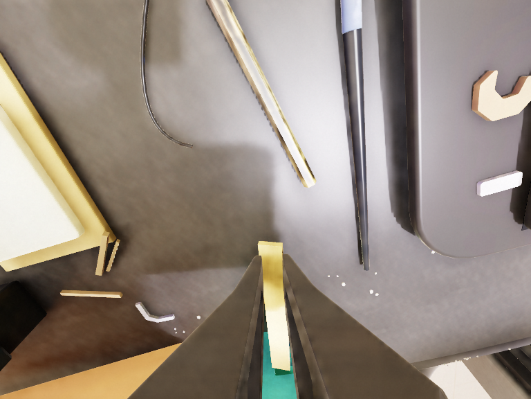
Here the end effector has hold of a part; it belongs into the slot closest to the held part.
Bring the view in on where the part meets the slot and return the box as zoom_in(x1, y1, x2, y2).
zoom_in(220, 299, 320, 399)
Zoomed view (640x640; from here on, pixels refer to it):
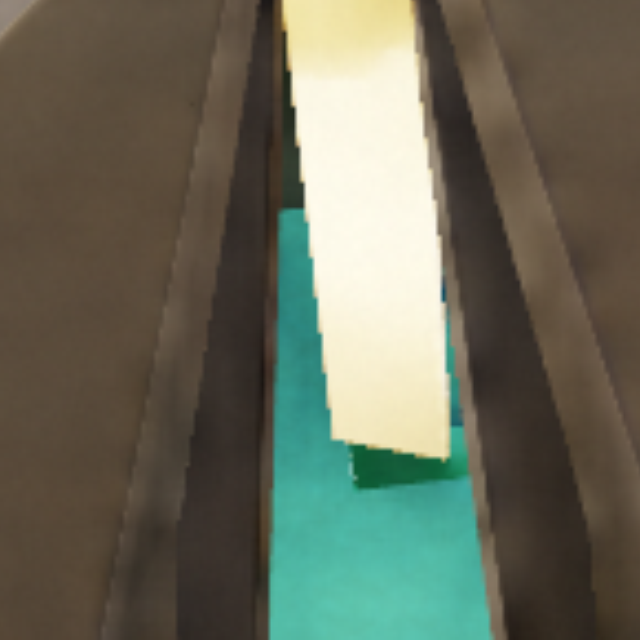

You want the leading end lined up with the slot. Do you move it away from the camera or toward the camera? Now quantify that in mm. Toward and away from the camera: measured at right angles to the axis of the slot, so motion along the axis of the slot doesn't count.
1.5 mm away

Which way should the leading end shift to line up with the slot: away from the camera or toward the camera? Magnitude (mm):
1.5 mm away

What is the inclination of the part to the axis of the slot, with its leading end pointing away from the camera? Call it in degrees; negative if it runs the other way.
0

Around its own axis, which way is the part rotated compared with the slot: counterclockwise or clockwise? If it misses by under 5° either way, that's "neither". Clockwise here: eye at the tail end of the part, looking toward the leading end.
clockwise

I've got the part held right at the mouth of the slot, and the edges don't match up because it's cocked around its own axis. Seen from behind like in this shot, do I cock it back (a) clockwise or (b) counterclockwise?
b

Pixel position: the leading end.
x=391, y=434

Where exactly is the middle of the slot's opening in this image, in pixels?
x=415, y=457

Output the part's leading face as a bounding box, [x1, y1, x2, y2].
[333, 411, 450, 459]

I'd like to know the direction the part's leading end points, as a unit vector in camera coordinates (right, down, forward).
[0.08, 0.91, 0.40]

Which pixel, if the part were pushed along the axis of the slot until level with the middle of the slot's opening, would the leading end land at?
x=396, y=476

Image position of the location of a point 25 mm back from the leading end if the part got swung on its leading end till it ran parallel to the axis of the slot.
x=373, y=250
